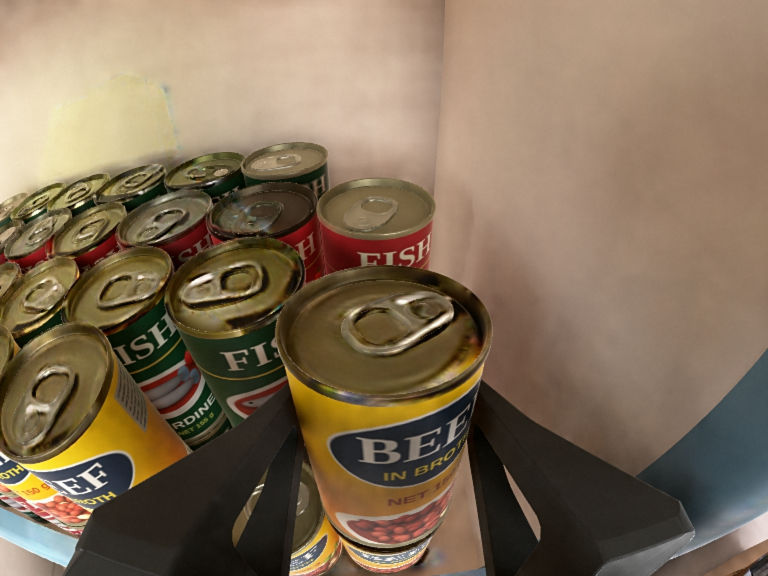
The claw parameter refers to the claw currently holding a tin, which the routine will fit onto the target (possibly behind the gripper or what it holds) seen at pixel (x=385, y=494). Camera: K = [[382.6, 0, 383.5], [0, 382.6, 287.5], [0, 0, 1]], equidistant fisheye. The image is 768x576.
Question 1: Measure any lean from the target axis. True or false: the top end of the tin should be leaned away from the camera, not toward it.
False
